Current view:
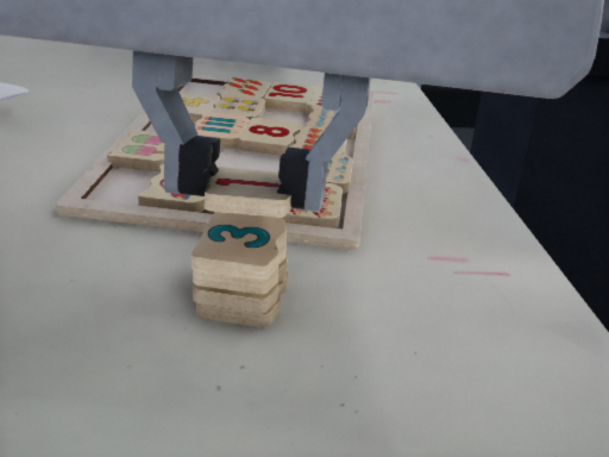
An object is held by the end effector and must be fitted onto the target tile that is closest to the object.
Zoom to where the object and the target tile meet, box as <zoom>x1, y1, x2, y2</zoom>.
<zoom>160, 140, 340, 320</zoom>
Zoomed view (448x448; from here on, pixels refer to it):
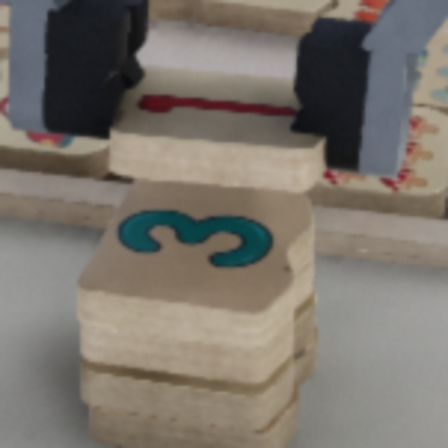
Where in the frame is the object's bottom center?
(222, 145)
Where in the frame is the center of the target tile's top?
(205, 238)
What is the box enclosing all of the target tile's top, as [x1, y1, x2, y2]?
[76, 172, 314, 310]
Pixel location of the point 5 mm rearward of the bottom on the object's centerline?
(224, 110)
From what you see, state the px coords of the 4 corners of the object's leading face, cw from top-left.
(130, 102), (322, 119), (326, 194), (106, 176)
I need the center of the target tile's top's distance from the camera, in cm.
25.3 cm
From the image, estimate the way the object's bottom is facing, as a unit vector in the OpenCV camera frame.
[-0.10, 0.94, 0.32]
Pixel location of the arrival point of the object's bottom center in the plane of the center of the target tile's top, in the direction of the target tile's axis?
(218, 234)
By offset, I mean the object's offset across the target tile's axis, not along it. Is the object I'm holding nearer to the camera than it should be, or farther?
It's farther than it should be.
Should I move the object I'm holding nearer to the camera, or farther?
I should move it nearer.
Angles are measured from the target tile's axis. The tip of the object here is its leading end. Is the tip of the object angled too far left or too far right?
Too far left
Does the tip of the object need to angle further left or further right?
Further right
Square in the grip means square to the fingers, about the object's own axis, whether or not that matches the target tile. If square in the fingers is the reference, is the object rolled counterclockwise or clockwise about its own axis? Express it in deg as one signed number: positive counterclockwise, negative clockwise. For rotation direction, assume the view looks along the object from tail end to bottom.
9
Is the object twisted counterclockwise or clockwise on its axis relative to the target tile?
counterclockwise
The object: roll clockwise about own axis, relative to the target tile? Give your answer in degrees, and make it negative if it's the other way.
-9
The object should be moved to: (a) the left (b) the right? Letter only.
a
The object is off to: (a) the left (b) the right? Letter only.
b
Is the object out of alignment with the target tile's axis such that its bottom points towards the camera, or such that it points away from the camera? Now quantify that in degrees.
towards, 10°
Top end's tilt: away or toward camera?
away
